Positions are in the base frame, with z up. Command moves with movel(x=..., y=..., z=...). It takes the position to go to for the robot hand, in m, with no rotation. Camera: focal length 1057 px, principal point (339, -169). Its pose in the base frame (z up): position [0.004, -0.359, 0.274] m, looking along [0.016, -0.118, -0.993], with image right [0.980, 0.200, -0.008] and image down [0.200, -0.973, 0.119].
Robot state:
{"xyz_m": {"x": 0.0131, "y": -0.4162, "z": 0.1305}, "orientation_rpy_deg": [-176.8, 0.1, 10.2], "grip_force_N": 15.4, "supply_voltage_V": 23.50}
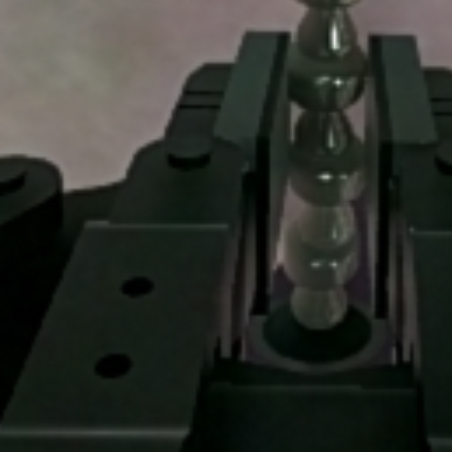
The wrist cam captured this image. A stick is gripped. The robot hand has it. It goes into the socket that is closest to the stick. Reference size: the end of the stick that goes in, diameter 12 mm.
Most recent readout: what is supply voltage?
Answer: 23.50 V
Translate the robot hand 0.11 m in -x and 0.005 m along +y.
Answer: movel(x=-0.0969, y=-0.4112, z=0.1305)
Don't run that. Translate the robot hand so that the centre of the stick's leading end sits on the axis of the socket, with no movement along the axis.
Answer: movel(x=0.0129, y=-0.4162, z=0.1303)
